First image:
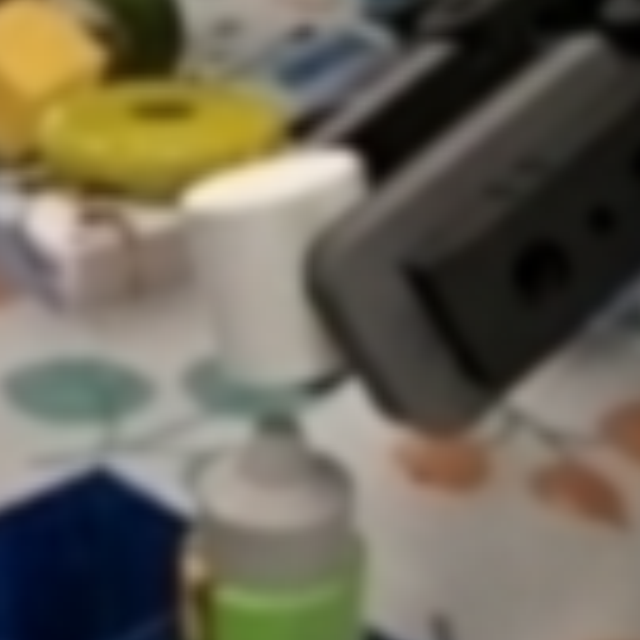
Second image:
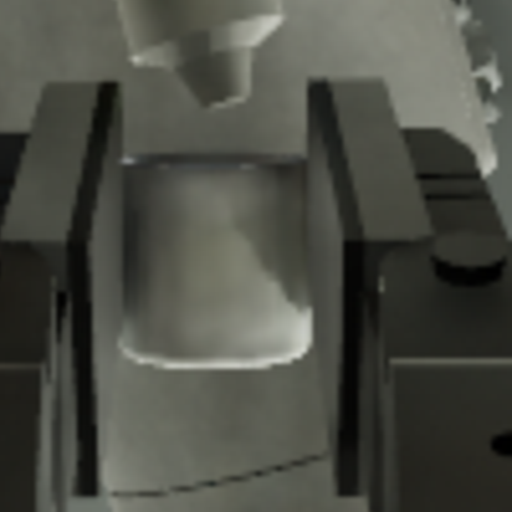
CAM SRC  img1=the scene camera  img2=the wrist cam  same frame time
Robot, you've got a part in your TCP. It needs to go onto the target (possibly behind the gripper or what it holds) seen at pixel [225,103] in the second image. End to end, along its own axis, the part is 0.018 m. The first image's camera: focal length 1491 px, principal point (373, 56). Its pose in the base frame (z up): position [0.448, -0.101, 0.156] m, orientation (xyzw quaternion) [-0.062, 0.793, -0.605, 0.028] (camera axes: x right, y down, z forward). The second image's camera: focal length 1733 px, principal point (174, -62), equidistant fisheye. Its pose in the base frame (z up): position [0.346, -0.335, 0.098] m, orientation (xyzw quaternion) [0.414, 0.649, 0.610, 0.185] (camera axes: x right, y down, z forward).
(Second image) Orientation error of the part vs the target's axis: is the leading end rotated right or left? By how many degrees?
15 degrees right
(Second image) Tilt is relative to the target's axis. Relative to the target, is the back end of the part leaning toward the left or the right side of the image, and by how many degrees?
Toward the left side, 15 degrees
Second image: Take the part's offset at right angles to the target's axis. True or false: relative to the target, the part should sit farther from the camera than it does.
True
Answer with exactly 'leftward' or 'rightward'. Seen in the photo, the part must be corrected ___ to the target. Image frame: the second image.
rightward
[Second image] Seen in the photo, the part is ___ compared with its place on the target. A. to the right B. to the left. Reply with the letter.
B
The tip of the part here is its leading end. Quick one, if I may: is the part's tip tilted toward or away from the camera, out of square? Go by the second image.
Toward
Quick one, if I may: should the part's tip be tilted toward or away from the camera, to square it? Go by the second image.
Away
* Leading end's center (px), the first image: (312, 353)
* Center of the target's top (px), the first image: (277, 424)
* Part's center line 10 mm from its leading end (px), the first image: (288, 256)
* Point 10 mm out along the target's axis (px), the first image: (278, 329)
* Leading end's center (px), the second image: (213, 158)
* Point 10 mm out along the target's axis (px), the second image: (253, 203)
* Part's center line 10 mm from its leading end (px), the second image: (214, 265)
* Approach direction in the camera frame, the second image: [-0.27, -0.95, 0.19]
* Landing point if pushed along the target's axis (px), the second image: (198, 105)
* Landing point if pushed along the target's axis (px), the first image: (311, 400)
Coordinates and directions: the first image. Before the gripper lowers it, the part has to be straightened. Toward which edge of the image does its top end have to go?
Right
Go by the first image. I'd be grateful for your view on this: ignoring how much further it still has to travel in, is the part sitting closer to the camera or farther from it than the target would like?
farther
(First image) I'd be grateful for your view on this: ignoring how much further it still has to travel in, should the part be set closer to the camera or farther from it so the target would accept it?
closer
